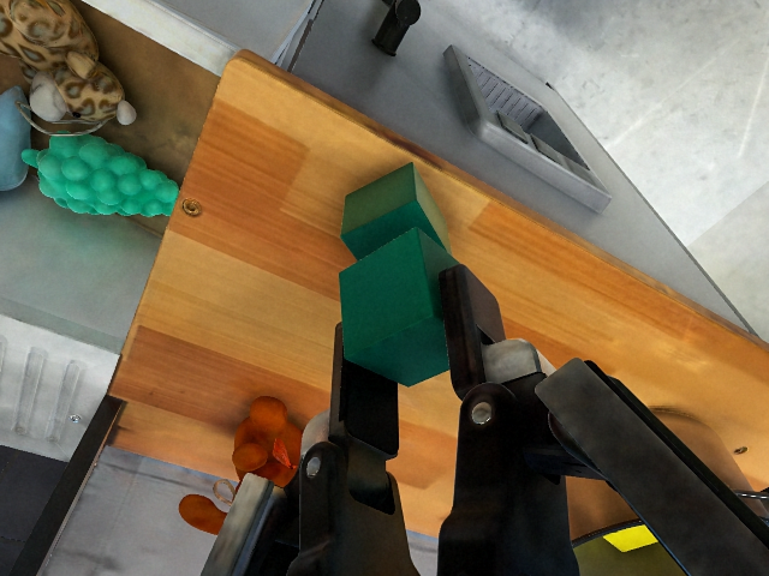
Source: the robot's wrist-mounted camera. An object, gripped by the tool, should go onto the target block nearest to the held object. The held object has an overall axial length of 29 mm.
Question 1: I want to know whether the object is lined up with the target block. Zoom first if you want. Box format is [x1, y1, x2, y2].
[220, 20, 580, 380]
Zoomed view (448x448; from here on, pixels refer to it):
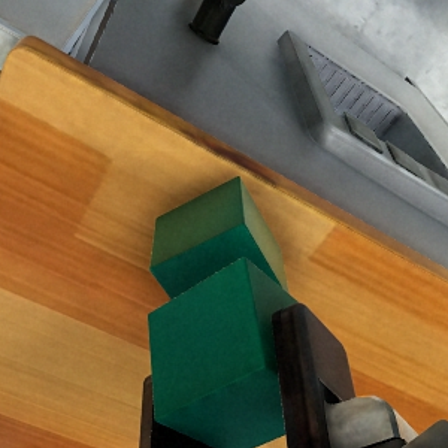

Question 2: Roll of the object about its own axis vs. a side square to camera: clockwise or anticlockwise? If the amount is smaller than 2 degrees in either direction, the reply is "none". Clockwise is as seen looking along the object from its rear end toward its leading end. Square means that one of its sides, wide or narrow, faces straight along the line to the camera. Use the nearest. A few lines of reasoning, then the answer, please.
Across its leading end, its midline runs from x=185, y=337 to x=279, y=284
Square to the camera, that would run from x=172, y=322 to x=289, y=302
So it's rolled about 31° anticlockwise
=> anticlockwise

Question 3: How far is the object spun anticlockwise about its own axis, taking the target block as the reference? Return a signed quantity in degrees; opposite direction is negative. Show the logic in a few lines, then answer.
Across its leading end, its midline runs from x=185, y=337 to x=279, y=284
Matched to the target block, that would run from x=179, y=333 to x=284, y=289
So it's rolled about 10° anticlockwise
=> 10

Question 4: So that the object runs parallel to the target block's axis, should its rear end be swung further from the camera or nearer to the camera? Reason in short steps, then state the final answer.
Leading end at x=230, y=312
20 mm back along its center line: x=241, y=382
If it were straight, that would be at x=233, y=367
The difference has a component of 17.4 px further from the camera
At about 3.28 px/mm, that's 17.4 / 3.28 = 5.3 mm
Its rear end leans asin(5.3 / 20) = 15° that way, so its leading end points nearer to the camera
=> nearer

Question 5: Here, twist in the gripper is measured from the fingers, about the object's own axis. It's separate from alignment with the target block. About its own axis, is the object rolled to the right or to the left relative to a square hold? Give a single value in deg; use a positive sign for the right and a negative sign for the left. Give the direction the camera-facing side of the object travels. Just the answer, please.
-1

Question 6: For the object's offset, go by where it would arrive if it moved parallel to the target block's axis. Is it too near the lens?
Yes

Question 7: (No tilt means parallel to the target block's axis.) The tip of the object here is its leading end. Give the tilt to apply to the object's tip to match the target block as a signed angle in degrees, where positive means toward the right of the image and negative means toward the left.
+5°

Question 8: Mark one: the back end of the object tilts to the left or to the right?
right

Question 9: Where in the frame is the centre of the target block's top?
x=221, y=287

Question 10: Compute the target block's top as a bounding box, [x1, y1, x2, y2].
[147, 222, 292, 343]

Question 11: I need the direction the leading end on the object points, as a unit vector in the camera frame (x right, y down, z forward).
[-0.11, -0.81, 0.58]

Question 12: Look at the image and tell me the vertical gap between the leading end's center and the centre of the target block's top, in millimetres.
20.0 mm

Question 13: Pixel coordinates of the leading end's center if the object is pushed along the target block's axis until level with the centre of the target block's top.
x=227, y=267
